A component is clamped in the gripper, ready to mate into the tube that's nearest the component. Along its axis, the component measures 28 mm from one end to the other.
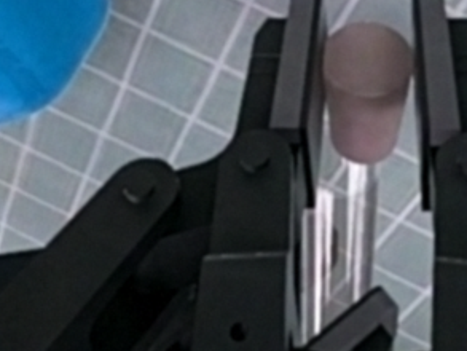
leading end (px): (363, 135)
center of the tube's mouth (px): (341, 158)
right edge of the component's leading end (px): (397, 137)
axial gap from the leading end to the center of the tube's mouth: 13.0 mm
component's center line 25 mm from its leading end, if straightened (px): (367, 59)
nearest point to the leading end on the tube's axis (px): (342, 122)
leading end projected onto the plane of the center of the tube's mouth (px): (361, 171)
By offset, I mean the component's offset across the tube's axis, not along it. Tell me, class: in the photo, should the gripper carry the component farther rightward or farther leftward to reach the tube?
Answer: It should carry it farther leftward.
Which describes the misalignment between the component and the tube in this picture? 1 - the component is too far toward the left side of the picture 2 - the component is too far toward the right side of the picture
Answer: 2
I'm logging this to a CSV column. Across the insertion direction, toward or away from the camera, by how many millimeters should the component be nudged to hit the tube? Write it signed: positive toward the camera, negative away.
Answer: -3.0
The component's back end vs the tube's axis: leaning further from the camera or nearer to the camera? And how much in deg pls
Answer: nearer, 3°
